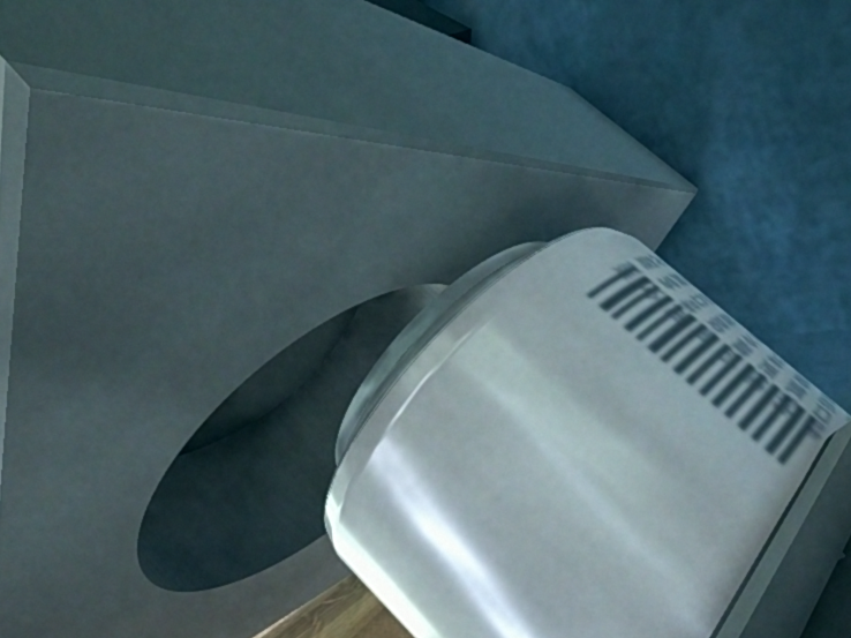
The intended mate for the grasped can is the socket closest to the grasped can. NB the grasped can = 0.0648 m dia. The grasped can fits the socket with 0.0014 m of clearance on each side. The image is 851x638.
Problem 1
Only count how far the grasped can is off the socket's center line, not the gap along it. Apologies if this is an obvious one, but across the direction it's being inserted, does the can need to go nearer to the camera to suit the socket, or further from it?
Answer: further

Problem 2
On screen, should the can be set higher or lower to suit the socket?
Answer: lower

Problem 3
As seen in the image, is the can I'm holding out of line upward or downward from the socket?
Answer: upward
